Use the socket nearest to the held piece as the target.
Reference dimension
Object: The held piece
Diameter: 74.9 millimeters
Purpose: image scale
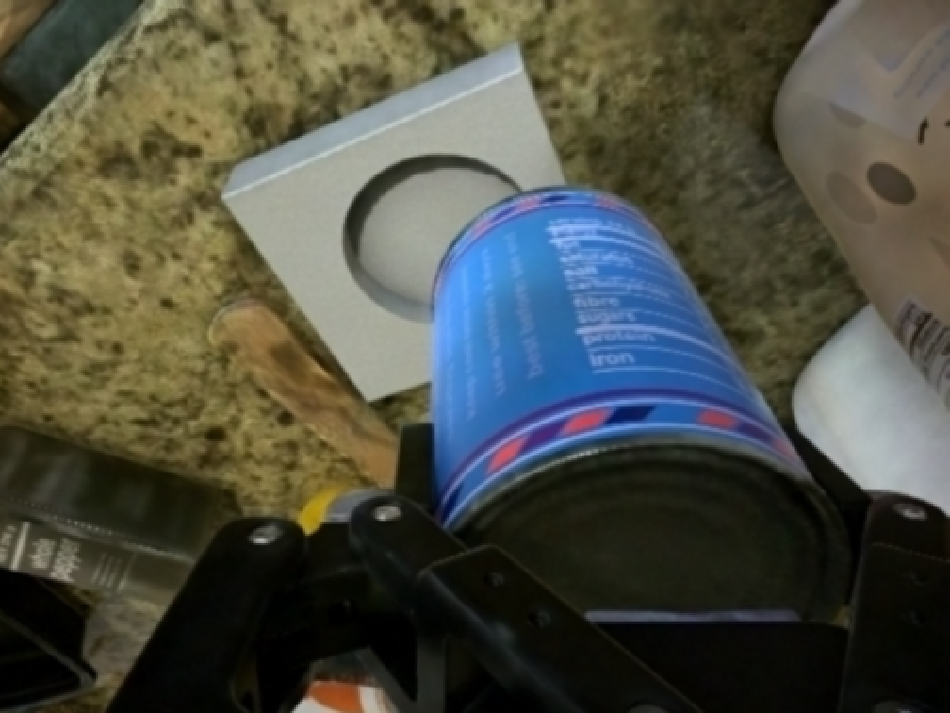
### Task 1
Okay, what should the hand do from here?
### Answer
Swing the held piece's back end 8 degrees away from the camera, pivoting on its leading end. Move the held piece 37.1 mm left and 23.3 mm away from the camera. Then slide it straight in.
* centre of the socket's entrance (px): (442, 247)
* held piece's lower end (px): (555, 304)
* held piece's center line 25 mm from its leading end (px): (566, 348)
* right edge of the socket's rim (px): (541, 237)
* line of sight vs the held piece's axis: 30 degrees
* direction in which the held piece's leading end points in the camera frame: [-0.03, -0.54, 0.84]
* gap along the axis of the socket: 76.2 mm
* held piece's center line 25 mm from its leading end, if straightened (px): (565, 358)
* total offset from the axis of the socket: 43.8 mm
